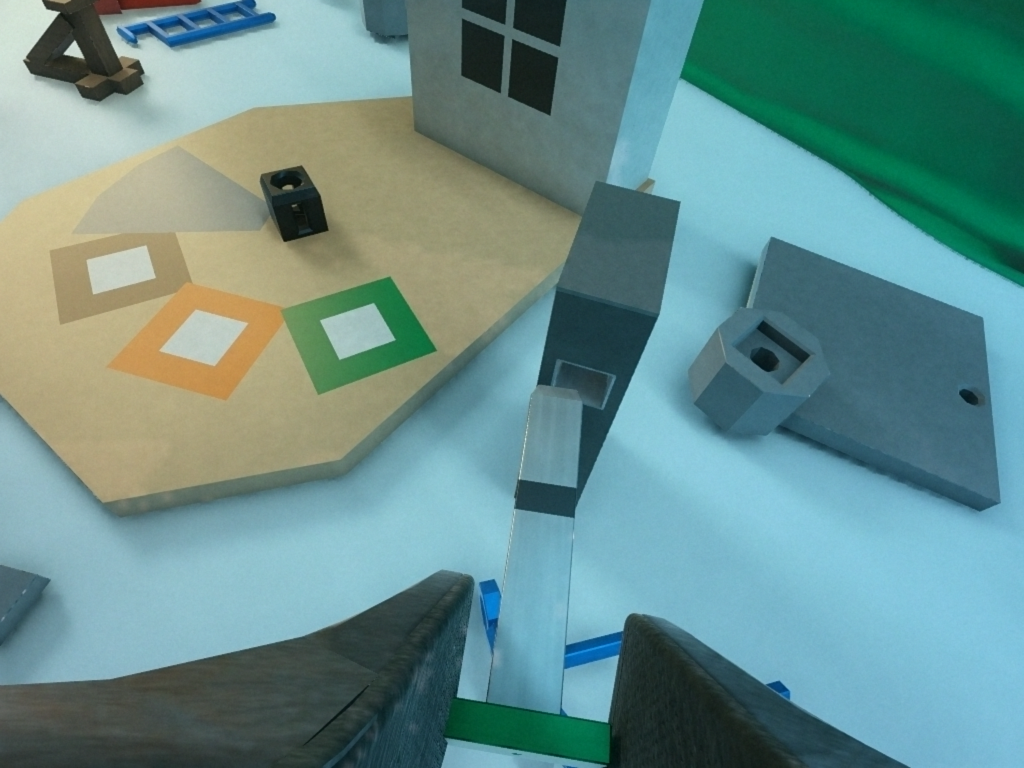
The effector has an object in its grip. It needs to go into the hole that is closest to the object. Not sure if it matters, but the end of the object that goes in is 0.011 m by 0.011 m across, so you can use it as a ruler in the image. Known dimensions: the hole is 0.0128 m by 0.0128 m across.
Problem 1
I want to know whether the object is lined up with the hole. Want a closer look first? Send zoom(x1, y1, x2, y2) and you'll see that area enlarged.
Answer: zoom(380, 270, 740, 630)
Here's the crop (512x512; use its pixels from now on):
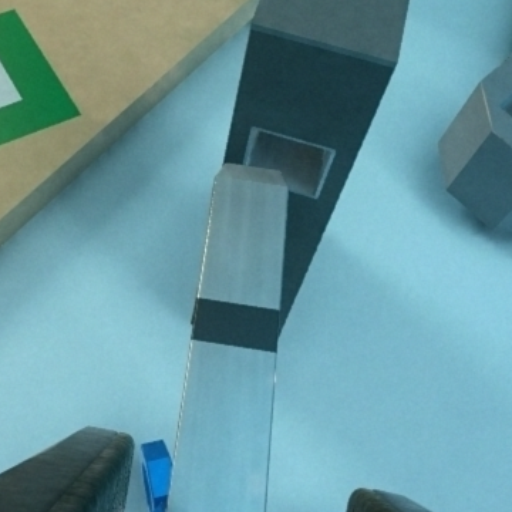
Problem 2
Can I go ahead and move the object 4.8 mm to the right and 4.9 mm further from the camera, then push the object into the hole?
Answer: Not yet. Tilt the object's back end 9° to the left, pivoting on its leading end. Then make that move, and guide it straight in.
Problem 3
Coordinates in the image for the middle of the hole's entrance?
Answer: (285, 164)
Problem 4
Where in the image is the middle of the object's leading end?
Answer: (249, 181)
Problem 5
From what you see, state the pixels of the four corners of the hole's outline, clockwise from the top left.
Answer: (254, 129), (332, 151), (314, 196), (243, 175)
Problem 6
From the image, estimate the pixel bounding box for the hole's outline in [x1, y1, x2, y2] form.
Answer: [243, 129, 332, 196]
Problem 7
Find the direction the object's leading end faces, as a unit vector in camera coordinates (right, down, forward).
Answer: [0.14, -0.78, 0.61]
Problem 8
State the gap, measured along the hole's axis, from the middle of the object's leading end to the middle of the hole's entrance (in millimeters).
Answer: 9.3
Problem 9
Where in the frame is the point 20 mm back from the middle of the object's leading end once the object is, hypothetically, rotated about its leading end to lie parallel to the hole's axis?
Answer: (214, 291)
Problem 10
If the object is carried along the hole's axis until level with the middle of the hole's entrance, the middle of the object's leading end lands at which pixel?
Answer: (263, 137)
